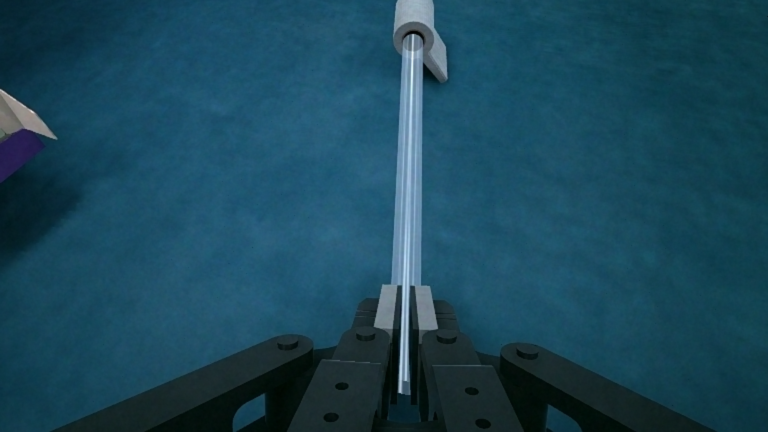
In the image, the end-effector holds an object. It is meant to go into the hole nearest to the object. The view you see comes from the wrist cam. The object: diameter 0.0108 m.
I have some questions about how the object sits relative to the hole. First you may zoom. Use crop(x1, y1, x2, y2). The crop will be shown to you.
crop(370, 20, 470, 120)
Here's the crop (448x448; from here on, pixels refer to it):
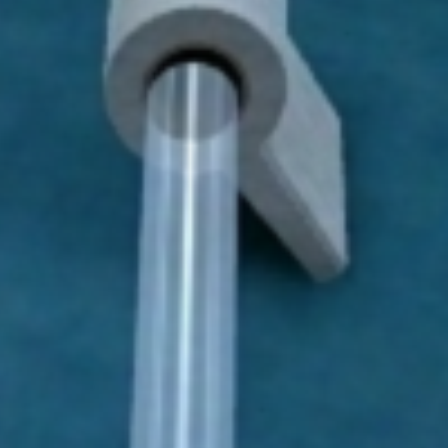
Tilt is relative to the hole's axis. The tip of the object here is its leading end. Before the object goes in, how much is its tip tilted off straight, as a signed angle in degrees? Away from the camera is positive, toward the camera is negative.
-4°
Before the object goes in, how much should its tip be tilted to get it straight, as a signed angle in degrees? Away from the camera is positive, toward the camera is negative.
+4°
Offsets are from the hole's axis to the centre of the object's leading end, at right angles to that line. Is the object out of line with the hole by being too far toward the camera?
No
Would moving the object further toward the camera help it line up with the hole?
Yes
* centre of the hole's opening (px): [195, 92]
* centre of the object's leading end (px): [192, 103]
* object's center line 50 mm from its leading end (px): [184, 388]
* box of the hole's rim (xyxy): [147, 48, 243, 136]
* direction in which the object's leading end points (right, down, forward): [0.05, -0.83, 0.56]
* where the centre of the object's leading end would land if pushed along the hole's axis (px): [192, 101]
